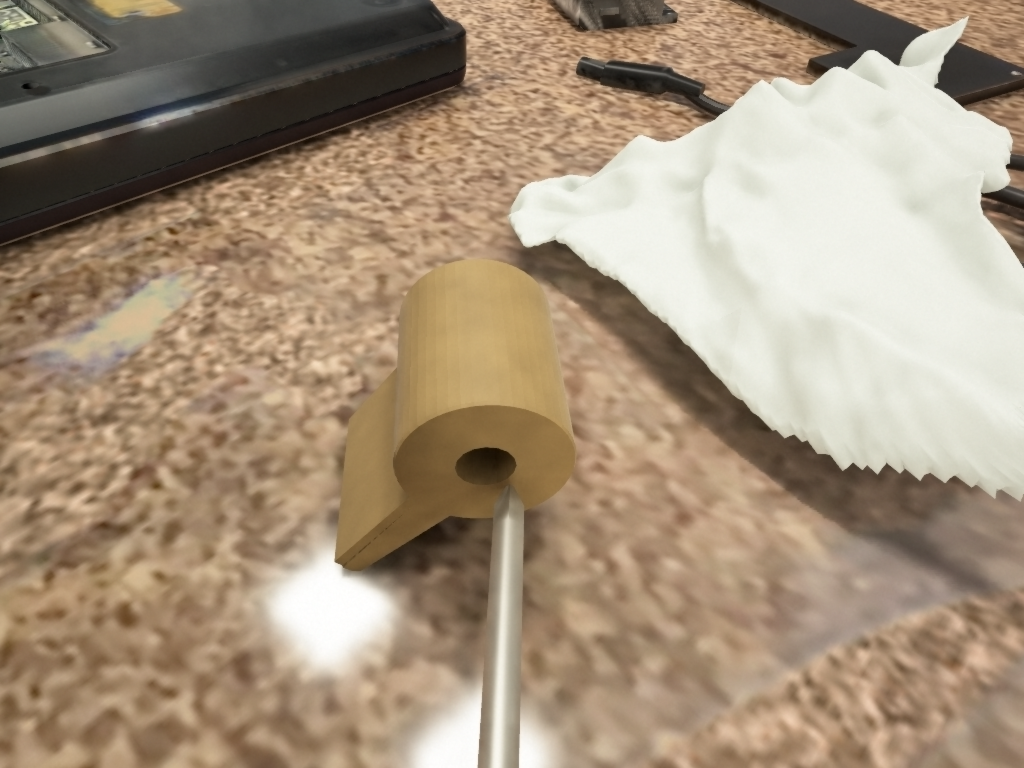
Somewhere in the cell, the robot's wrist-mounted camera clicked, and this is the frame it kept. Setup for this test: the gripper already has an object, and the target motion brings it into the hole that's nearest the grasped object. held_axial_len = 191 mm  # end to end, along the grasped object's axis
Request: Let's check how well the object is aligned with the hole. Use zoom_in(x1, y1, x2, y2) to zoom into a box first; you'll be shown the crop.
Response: zoom_in(380, 430, 620, 670)
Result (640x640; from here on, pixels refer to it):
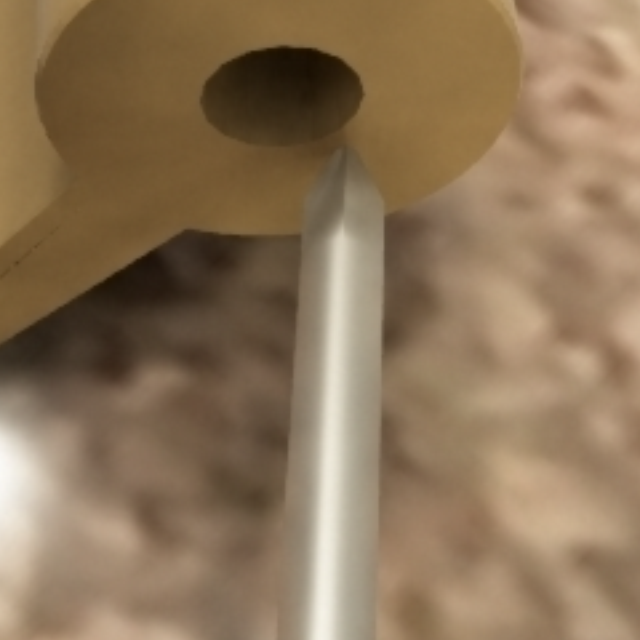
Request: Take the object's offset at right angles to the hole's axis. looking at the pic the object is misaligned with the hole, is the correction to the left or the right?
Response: to the left
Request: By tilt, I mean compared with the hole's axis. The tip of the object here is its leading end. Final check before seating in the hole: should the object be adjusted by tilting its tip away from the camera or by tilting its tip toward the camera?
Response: It should be adjusted by tilting its tip 9° toward the camera.
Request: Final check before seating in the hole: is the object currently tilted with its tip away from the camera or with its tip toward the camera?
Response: It is tilted with its tip 9° away from the camera.
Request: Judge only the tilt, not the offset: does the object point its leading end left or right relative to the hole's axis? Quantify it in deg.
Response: 6° right
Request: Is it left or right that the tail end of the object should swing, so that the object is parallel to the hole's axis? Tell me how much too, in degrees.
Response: 6° right
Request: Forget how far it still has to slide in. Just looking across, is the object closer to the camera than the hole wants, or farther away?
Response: farther away
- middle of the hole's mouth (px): (282, 98)
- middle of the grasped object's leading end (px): (346, 150)
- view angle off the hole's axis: 52°
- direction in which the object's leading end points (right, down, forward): [0.02, -0.60, 0.80]
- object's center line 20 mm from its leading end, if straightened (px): (374, 431)
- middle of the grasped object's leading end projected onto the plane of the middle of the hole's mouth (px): (344, 132)
